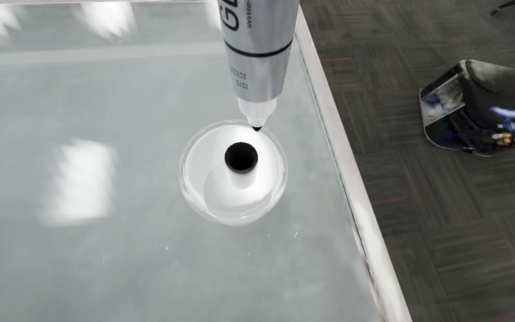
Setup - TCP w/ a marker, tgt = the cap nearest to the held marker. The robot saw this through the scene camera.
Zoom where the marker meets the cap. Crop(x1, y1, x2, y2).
crop(170, 70, 310, 210)
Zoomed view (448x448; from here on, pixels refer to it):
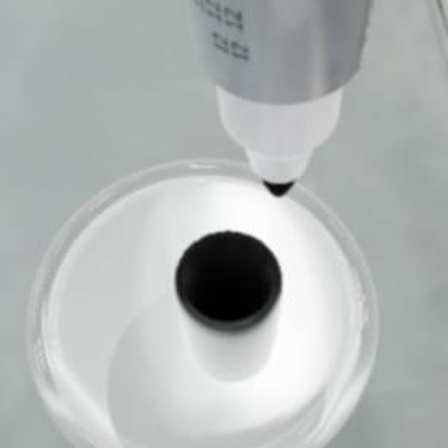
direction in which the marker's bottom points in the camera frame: [-0.01, 0.42, 0.91]
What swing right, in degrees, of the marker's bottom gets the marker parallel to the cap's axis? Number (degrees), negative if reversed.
-4
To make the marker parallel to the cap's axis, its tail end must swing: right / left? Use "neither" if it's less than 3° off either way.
right
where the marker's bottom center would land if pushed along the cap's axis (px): [272, 238]
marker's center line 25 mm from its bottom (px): [280, 31]
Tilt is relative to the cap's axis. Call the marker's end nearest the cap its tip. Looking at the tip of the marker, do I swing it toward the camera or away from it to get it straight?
Away
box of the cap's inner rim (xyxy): [182, 236, 273, 321]
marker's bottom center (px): [278, 192]
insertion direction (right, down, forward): [-0.07, 0.33, 0.94]
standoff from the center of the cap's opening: 14 mm
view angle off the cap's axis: 21°
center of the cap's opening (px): [228, 278]
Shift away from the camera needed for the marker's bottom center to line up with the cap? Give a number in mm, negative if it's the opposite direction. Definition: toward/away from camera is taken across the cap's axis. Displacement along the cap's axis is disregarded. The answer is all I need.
-7
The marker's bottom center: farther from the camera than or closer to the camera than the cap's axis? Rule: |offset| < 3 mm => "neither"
farther
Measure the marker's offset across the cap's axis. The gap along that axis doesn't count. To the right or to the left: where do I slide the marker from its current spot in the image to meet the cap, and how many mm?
To the left, 6 mm
